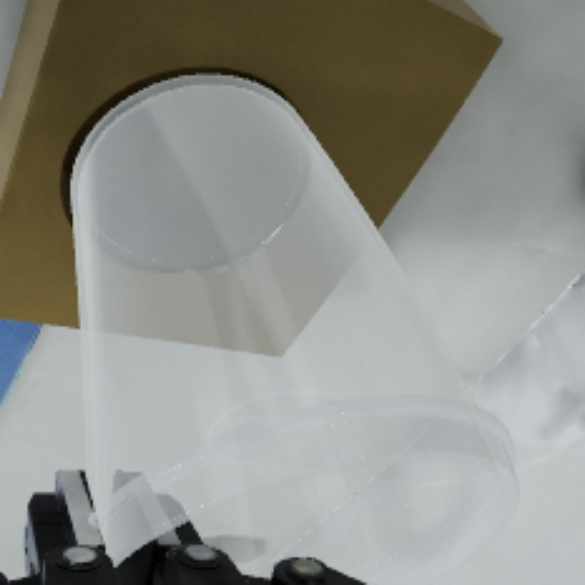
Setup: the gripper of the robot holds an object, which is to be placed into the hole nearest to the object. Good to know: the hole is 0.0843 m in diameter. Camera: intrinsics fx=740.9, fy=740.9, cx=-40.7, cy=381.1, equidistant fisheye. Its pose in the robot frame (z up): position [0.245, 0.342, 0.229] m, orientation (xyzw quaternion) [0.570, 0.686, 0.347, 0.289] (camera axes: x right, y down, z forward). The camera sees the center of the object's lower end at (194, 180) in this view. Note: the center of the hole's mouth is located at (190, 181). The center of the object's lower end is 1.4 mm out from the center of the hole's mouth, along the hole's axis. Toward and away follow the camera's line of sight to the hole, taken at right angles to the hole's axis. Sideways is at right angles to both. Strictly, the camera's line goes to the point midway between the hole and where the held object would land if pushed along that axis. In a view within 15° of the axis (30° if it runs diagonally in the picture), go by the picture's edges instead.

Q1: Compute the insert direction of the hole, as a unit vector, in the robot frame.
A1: [0.00, 0.00, -1.00]

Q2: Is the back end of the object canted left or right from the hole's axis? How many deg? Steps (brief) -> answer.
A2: Leading end at (194, 180)
50 mm back along its center line: (234, 295)
If it were straight, that would be at (233, 296)
The difference has a component of 1.0 px right
At about 3.62 px/mm, that's 1.0 / 3.62 = 0.3 mm
Its back end leans asin(0.3 / 50) = 0° that way
Final answer: 0°

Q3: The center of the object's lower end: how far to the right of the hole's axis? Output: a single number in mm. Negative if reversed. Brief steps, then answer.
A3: Leading end at (194, 180), hole at (190, 181)
Gap along the axis ≈ 1.4 mm
Pushed straight in, it lands at (193, 177)
Its miss has a component of 3.4 px right
Scale that way ≈ 3.09 px/mm
Offset = 3.4 / 3.09 = 1.1 mm
Final answer: 1.1

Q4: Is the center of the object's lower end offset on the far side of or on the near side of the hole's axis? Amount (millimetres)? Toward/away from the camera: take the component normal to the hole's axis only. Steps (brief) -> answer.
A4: Leading end at (194, 180), hole at (190, 181)
Gap along the axis ≈ 1.4 mm
Pushed straight in, it lands at (193, 177)
Its miss has a component of 2.3 px to the near side
Scale that way ≈ 2.38 px/mm
Offset = 2.3 / 2.38 = 1.0 mm
Final answer: near side, 1.0 mm

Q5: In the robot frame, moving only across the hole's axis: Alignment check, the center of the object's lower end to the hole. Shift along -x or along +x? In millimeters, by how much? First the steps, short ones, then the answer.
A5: Move right ≈ -1.1 mm, along [-0.62, 0.79, 0.00]
Move to the far side ≈ 1.0 mm, along [0.79, 0.62, 0.00]
x: -1.1 × -0.62 + 1.0 × 0.79 = 1.5 mm
Final answer: +x, 1.5 mm

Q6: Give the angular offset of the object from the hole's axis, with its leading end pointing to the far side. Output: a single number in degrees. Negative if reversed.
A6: 0

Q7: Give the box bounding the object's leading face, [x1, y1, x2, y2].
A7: [70, 72, 310, 268]

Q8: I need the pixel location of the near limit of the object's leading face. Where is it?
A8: (157, 81)

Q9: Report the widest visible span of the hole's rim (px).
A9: 259 px

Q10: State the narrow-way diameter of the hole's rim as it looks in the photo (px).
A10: 201 px

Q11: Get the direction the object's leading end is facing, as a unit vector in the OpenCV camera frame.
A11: [0.00, -0.80, 0.60]
